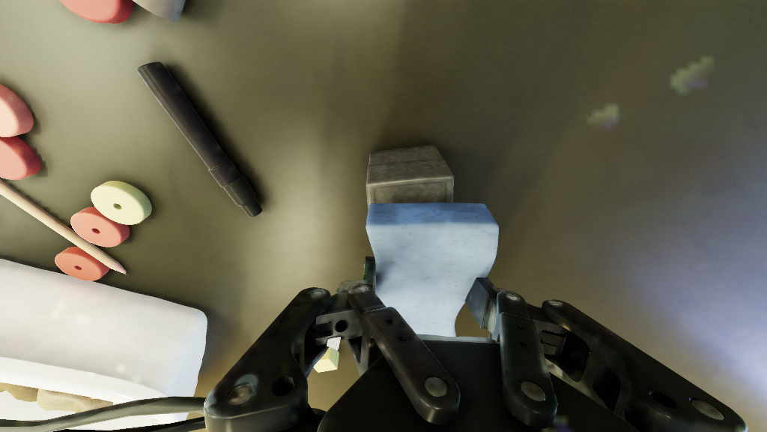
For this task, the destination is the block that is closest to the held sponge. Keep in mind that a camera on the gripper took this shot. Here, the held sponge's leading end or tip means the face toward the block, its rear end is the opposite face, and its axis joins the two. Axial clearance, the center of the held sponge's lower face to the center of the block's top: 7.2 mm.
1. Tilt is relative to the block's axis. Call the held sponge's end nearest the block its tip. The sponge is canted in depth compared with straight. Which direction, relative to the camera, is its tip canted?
Toward the camera
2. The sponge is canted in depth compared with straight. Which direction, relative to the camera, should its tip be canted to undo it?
Away from the camera
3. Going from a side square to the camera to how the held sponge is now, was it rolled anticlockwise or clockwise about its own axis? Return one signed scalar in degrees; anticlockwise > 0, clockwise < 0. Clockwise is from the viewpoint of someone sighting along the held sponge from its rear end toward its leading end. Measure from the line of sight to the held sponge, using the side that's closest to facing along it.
-13
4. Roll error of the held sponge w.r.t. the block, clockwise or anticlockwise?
Clockwise
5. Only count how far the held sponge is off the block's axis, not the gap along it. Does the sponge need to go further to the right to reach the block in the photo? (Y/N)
N
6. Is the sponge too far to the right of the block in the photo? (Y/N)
Y
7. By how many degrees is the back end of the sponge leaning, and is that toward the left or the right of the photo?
2°, toward the left.
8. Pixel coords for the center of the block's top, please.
x=412, y=261
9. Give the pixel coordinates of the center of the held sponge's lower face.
x=417, y=268
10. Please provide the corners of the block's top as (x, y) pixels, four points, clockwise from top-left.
x=364, y=182, x=455, y=174, x=445, y=314, x=384, y=318
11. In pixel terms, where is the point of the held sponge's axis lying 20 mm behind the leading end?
x=421, y=293
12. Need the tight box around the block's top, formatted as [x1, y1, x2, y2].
[364, 174, 455, 318]
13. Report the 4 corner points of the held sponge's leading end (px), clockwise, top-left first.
x=370, y=196, x=494, y=203, x=448, y=315, x=365, y=312
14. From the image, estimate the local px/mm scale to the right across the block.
1.4
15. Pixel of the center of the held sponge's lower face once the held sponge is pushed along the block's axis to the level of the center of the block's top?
x=416, y=260
